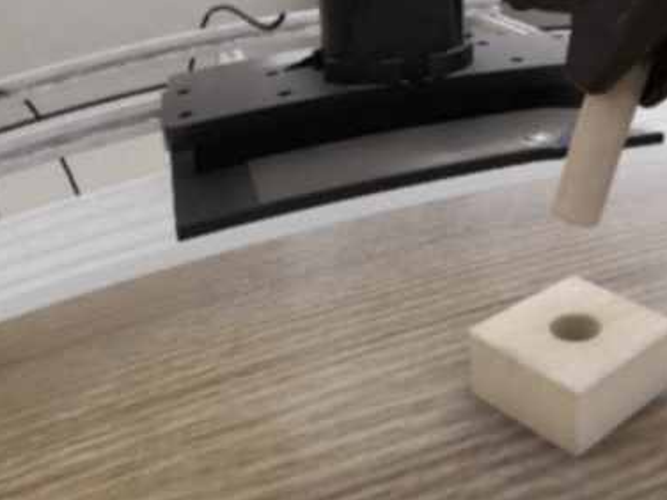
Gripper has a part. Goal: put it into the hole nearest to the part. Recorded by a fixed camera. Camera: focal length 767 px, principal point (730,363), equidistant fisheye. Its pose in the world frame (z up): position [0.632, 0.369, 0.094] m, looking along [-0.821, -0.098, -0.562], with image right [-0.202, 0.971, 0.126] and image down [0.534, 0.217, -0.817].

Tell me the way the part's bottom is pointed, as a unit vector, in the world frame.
[0.21, -0.20, -0.96]
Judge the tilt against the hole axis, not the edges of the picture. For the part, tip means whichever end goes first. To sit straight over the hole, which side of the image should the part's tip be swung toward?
Right
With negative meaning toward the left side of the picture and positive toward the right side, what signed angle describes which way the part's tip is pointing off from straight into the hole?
-15°
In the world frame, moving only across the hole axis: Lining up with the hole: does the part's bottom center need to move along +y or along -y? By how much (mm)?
+y, 0.4 mm
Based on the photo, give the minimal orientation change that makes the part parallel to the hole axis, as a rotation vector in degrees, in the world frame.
[11, 12, 0]
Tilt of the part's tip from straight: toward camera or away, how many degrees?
Toward, 7°
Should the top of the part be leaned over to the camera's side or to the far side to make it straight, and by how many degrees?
To the camera's side, 7 degrees.
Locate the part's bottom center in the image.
(574,217)
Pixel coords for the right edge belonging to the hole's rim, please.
(601,326)
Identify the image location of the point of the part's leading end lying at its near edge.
(574,225)
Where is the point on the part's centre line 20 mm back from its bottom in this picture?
(610,109)
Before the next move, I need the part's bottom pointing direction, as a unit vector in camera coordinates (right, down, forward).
[-0.35, 0.85, 0.39]
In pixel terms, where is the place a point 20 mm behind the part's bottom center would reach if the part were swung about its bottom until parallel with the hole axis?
(579,108)
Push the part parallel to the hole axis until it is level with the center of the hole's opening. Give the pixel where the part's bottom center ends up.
(571,327)
